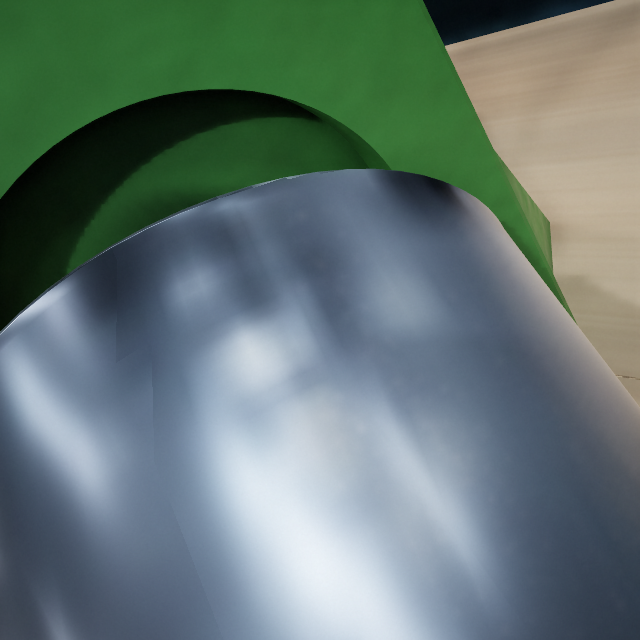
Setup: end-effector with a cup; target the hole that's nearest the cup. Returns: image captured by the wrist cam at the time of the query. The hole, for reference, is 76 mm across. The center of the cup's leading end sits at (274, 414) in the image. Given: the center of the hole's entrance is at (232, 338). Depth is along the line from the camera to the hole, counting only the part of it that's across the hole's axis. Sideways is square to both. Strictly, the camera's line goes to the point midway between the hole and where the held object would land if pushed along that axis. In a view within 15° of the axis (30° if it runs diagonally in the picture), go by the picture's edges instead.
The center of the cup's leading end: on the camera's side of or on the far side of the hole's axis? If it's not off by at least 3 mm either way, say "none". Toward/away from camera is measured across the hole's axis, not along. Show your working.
Leading end at (274, 414), hole at (232, 338)
Gap along the axis ≈ 20.5 mm
Pushed straight in, it lands at (232, 342)
Its miss has a component of 3.5 px away from the camera
Scale that way ≈ 5.04 px/mm
Offset = 3.5 / 5.04 = 0.7 mm
So: none

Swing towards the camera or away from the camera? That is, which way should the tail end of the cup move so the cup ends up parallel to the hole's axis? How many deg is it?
19 degrees towards
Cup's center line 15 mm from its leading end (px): (324, 514)
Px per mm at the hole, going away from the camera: 5.1
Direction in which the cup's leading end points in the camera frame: [-0.44, -0.69, 0.57]
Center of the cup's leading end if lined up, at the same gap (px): (274, 409)
